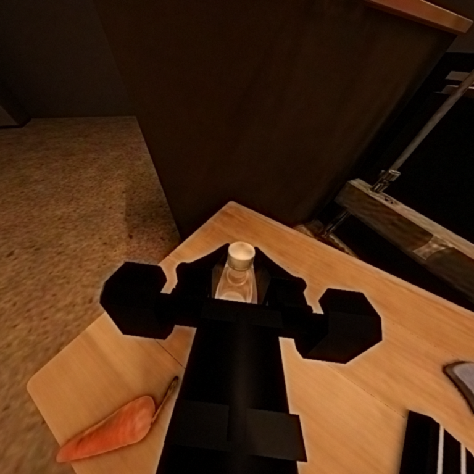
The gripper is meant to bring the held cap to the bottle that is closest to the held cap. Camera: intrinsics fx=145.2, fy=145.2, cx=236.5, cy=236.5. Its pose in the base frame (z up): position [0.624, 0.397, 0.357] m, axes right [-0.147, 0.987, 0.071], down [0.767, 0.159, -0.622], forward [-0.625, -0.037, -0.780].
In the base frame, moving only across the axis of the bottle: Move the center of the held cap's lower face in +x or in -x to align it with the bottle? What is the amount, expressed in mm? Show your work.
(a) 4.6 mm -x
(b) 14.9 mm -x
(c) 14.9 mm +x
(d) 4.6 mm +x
Move right ≈ -0.4 mm, along [0.01, 1.00, 0.00]
Move away from the camera ≈ -4.6 mm, along [-1.00, 0.01, 0.00]
x: -0.4 × 0.01 + -4.6 × -1.0 = 4.6 mm
Final answer: d
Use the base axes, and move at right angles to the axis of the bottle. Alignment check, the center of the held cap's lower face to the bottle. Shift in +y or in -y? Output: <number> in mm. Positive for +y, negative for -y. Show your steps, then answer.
Move right ≈ -0.4 mm, along [0.01, 1.00, 0.00]
Move away from the camera ≈ -4.6 mm, along [-1.00, 0.01, 0.00]
y: -0.4 × 1.0 + -4.6 × 0.01 = -0.4 mm
Final answer: -0.4
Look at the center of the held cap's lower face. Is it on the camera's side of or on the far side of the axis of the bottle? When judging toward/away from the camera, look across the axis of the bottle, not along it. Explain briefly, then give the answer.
Bottom at (239, 261), bottle at (238, 268)
Gap along the axis ≈ 11.5 mm
Pushed straight on, it lands at (239, 265)
Its miss has a component of 3.2 px away from the camera
Scale that way ≈ 0.7 px/mm
Offset = 3.2 / 0.7 = 4.6 mm
Final answer: Far side
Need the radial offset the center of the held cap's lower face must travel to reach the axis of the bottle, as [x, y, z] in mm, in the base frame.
[4.6, -0.4, 0.0]
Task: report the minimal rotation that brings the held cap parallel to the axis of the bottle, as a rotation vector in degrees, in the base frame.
[0, 14, 0]
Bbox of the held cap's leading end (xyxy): [226, 252, 252, 271]
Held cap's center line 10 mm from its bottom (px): (240, 255)
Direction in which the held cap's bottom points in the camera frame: [-0.10, 0.79, 0.60]
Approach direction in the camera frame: [-0.07, 0.62, 0.78]
